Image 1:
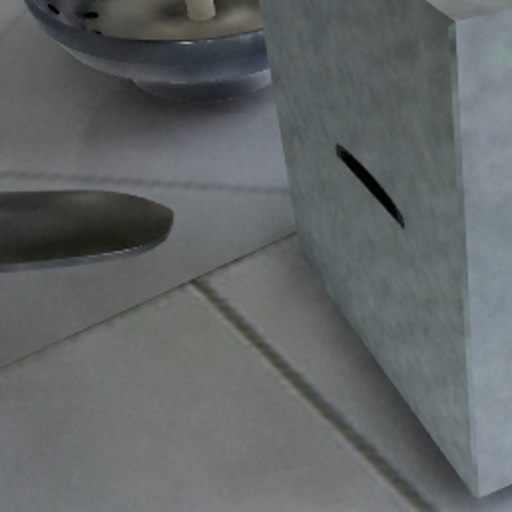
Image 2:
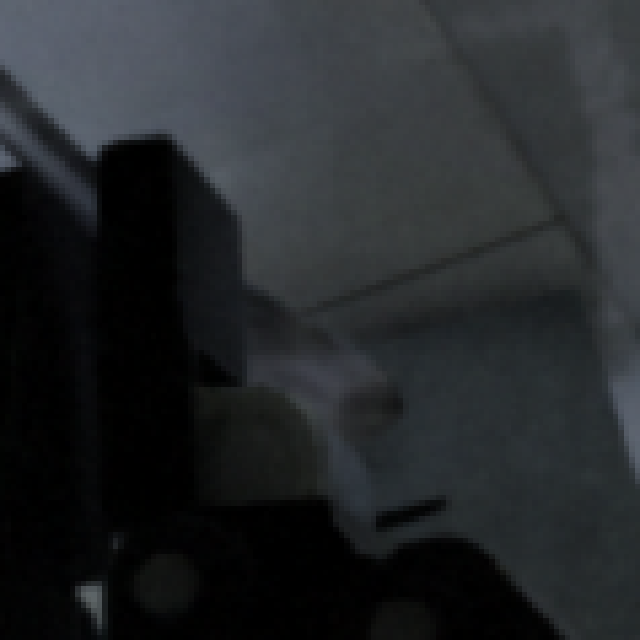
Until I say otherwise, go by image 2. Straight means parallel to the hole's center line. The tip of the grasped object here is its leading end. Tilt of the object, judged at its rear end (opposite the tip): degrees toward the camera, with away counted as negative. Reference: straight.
13°
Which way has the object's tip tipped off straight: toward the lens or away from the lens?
Away from the lens, by 13°.
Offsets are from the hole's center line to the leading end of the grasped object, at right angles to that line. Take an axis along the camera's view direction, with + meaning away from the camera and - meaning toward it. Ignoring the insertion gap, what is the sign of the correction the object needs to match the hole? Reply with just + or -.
+
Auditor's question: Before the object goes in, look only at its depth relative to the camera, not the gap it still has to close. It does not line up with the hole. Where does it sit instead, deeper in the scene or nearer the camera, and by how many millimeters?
Nearer the camera, 1.6 mm
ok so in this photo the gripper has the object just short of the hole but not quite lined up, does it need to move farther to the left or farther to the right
farther to the left
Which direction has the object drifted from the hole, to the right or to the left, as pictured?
It has drifted to the right.
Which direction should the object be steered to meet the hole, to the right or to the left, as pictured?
It should be steered to the left.
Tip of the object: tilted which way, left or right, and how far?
8° to the right
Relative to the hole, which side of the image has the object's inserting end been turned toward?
Right
